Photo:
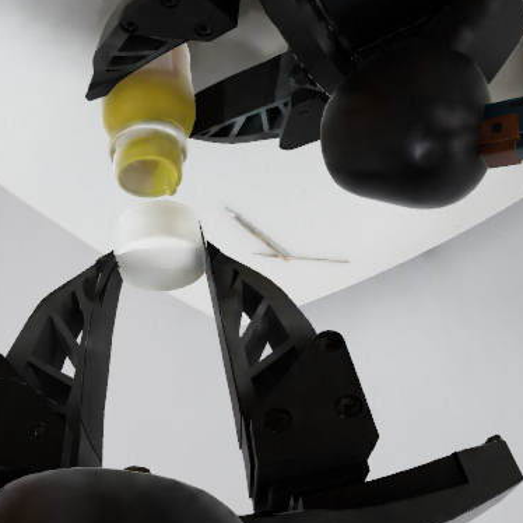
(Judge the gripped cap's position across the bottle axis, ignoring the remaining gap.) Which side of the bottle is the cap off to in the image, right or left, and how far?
Right, 3 mm
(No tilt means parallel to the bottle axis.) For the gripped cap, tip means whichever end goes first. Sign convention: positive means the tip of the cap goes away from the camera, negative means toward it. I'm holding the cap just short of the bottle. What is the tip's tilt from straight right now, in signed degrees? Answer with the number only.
7
